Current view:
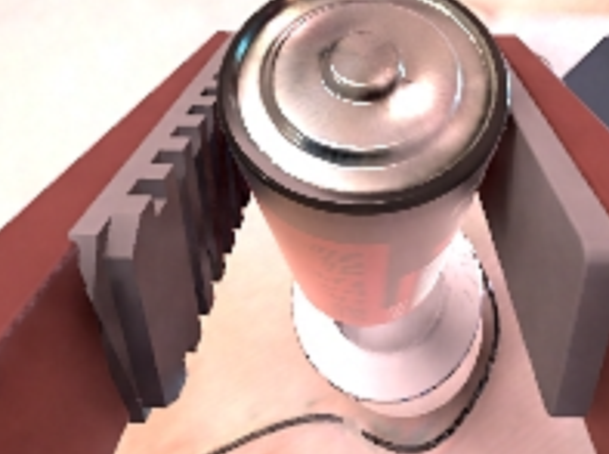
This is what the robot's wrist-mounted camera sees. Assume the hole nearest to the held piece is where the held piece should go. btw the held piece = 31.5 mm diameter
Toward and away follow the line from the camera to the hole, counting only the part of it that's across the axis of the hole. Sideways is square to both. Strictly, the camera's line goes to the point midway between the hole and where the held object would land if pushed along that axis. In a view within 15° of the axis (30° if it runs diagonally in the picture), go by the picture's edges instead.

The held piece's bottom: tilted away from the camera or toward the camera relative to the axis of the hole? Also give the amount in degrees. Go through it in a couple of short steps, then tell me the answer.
Bottom at [365, 237]
50 mm back along its center line: [363, 104]
If it were straight, that would be at [297, 91]
The difference has a component of 36.7 px toward the camera
At about 6.43 px/mm, that's 36.7 / 6.43 = 5.7 mm
Its back end leans asin(5.7 / 50) = 7° that way, so its bottom points away from the camera
=> 7° away

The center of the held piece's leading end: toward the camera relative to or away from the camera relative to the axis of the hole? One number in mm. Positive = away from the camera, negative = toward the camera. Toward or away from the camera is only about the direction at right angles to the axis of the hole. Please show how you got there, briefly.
Bottom at [365, 237], hole at [383, 283]
Gap along the axis ≈ 50.1 mm
Pushed straight in, it lands at [396, 302]
Its miss has a component of 22.8 px toward the camera
Scale that way ≈ 3.77 px/mm
Offset = 22.8 / 3.77 = 6.0 mm
=> -6.0

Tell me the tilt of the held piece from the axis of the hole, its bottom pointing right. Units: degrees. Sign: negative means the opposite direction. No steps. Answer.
-7

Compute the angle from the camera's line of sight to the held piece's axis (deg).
17

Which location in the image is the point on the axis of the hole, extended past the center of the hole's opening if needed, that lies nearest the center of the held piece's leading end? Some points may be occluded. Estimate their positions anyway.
[350, 213]
